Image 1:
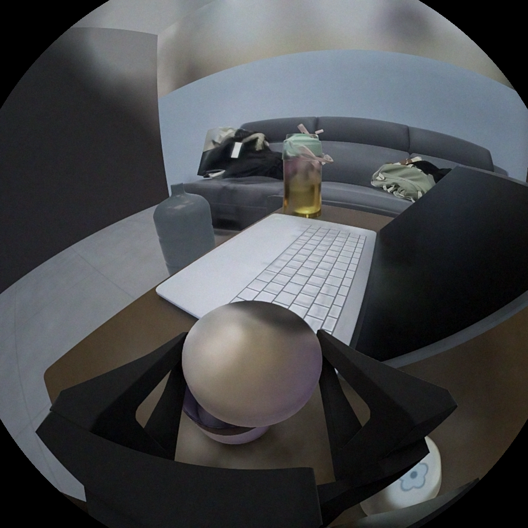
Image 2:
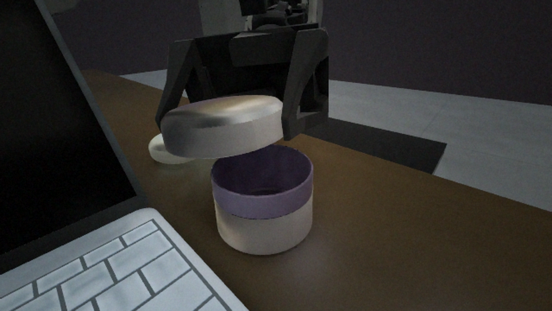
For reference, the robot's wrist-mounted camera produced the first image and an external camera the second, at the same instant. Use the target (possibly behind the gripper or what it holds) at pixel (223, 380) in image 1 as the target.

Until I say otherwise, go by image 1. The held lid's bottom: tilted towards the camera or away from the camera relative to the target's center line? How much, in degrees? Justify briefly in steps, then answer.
If it were straight, the held lid would be seen about 32° from end-on
It's seen about 28° from end-on
Its rear end leans 32 - 28 = 4° towards the camera, so its bottom points away from the camera
Final answer: away, 4°

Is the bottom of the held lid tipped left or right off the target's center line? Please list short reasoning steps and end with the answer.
Bottom at (252, 363)
10 mm back along its center line: (252, 354)
If it were straight, that would be at (250, 353)
The difference has a component of 1.3 px right
At about 2.0 px/mm, that's 1.3 / 2.0 = 0.6 mm
Its rear end leans asin(0.6 / 10) = 3° that way, so its bottom points left
Final answer: left

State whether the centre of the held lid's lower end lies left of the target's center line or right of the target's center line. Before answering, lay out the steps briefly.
Bottom at (252, 363), target at (223, 380)
Gap along the axis ≈ 19.2 mm
Pushed straight on, it lands at (254, 379)
Its miss has a component of 30.3 px right
Scale that way ≈ 1.64 px/mm
Offset = 30.3 / 1.64 = 18.5 mm
Final answer: right

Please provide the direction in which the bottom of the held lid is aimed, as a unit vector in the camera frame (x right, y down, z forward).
[-0.04, 0.82, 0.57]

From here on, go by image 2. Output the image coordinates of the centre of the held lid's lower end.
(229, 135)

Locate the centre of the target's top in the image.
(262, 165)

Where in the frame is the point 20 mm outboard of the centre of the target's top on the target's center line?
(260, 135)

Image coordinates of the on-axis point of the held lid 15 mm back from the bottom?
(224, 110)

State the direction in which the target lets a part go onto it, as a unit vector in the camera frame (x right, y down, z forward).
[0.02, 0.88, 0.47]

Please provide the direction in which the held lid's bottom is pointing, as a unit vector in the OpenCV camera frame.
[0.09, 0.91, 0.40]

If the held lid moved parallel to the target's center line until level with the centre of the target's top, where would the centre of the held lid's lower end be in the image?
(232, 163)

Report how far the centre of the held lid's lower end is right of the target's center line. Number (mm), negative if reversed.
-18.2

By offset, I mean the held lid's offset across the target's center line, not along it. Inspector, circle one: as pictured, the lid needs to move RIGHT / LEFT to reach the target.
Right
